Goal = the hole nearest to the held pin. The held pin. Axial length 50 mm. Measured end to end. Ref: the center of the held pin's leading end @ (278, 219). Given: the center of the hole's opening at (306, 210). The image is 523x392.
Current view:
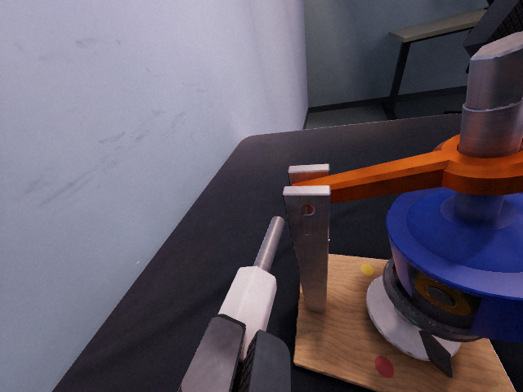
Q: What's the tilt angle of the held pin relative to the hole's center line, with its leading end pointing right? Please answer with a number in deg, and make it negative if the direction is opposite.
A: 4
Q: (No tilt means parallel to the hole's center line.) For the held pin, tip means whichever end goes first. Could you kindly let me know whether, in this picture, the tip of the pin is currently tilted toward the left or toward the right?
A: The tip is tilted toward the right.
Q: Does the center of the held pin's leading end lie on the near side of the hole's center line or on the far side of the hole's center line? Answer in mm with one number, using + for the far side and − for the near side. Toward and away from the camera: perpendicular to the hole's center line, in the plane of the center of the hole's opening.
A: 2.4
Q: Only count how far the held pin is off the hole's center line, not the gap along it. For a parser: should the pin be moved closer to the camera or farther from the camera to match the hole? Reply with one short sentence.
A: It should be moved closer to the camera.
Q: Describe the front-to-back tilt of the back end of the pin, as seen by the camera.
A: Leaning toward the camera
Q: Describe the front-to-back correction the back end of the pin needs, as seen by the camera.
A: Leaning away from the camera
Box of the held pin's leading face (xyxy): [272, 214, 285, 224]
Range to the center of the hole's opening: 8.3 cm
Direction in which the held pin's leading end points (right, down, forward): [0.32, -0.58, 0.75]
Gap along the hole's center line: 6.7 mm
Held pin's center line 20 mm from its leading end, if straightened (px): (269, 261)
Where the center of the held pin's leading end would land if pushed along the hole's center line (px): (281, 208)
